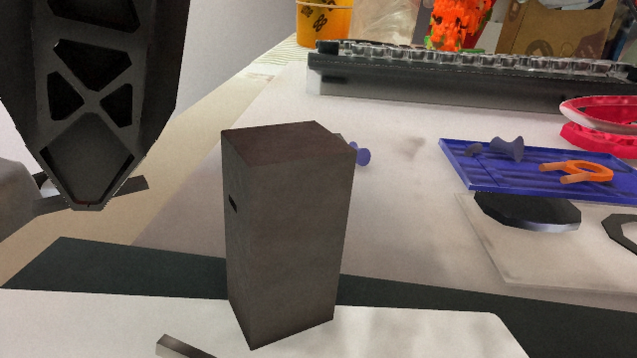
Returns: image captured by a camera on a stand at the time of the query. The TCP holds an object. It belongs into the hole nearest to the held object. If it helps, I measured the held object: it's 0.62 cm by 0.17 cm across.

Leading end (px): (146, 181)
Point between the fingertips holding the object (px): (88, 200)
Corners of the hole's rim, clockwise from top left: (228, 192), (236, 205), (236, 213), (228, 200)
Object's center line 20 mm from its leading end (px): (51, 204)
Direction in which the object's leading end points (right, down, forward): [0.87, -0.26, 0.43]
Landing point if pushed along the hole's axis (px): (228, 168)
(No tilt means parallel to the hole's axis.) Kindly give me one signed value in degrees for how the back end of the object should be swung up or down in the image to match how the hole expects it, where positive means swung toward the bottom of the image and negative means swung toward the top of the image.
-5°
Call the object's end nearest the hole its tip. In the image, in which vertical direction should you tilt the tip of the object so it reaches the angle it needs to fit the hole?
Down
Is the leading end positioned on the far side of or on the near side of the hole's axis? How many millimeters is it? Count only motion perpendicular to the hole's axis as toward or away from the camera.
Near side, 2.5 mm
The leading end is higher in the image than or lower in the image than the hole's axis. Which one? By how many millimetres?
Higher, 9.5 mm
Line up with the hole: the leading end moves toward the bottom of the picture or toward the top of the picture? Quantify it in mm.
Down, 9.5 mm
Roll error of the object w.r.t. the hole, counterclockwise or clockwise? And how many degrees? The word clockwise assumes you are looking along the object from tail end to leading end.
Counterclockwise, 7°
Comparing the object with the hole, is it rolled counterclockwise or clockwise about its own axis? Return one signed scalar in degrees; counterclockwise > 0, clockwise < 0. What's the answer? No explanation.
7
